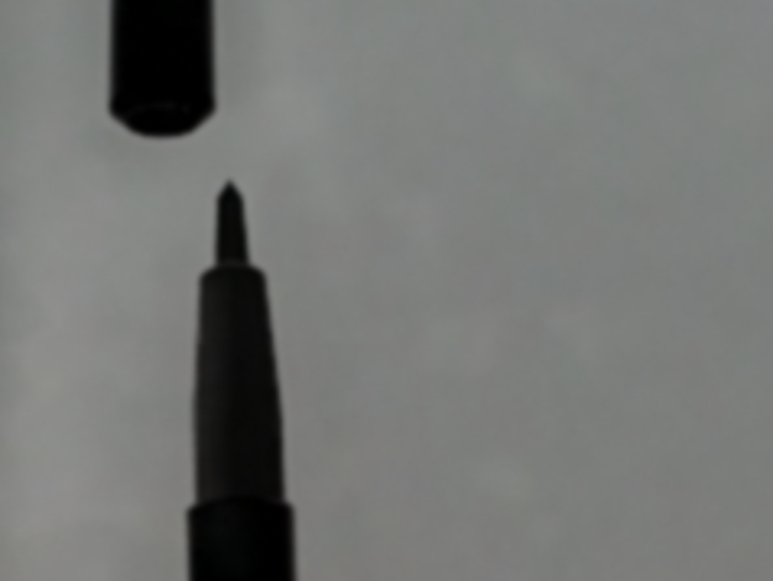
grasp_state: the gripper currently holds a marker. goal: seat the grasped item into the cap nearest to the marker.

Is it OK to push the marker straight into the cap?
No. Shift the marker 6.2 mm left. Then push it straight in.
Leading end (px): [229, 179]
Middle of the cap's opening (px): [162, 121]
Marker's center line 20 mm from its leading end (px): [236, 380]
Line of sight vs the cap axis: 62°
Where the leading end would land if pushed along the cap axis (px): [228, 116]
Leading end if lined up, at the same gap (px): [162, 184]
